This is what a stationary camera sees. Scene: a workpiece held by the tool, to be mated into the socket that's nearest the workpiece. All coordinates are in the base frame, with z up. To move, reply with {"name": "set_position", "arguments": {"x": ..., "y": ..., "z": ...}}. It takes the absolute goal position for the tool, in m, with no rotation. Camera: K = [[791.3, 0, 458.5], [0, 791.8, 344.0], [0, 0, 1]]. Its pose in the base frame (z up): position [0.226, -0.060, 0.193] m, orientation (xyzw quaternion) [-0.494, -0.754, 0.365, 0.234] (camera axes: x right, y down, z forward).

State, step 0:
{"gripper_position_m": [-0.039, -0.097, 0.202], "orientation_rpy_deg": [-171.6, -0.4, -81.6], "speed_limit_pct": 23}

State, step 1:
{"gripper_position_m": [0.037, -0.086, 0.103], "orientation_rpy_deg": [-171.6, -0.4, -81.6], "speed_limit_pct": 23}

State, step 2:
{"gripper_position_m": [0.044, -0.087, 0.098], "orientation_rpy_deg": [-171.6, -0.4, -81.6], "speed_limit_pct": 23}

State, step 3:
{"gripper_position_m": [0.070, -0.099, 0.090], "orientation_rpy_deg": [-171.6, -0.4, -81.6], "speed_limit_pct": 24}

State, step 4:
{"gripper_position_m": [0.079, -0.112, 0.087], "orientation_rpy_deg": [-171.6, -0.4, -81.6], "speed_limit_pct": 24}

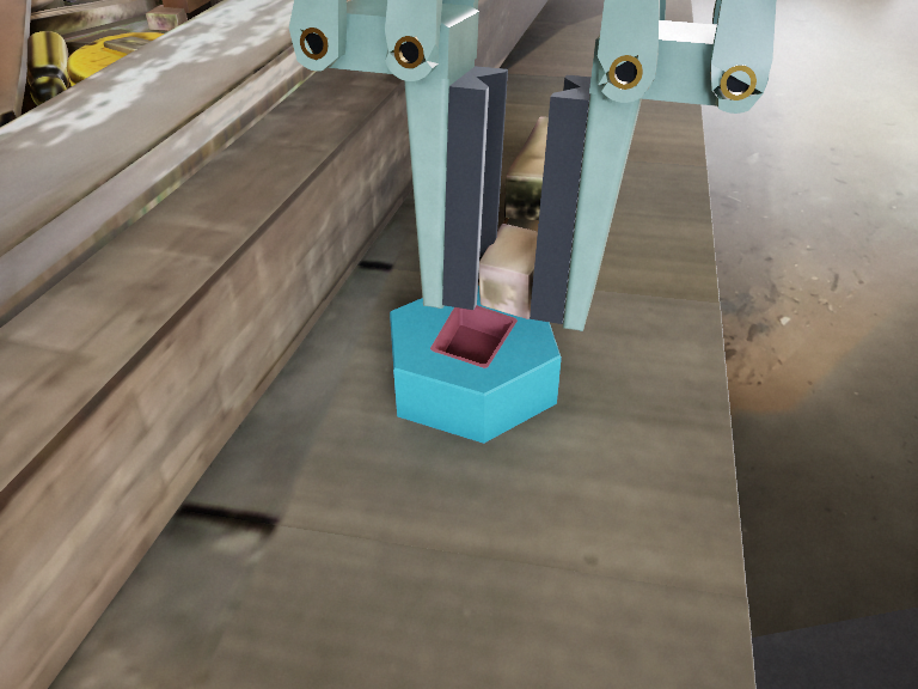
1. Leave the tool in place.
{"name": "set_position", "arguments": {"x": 0.079, "y": -0.112, "z": 0.087}}
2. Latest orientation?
[-171.6, -0.4, -81.6]
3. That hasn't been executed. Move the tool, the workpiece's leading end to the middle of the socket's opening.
{"name": "set_position", "arguments": {"x": 0.080, "y": -0.123, "z": 0.071}}
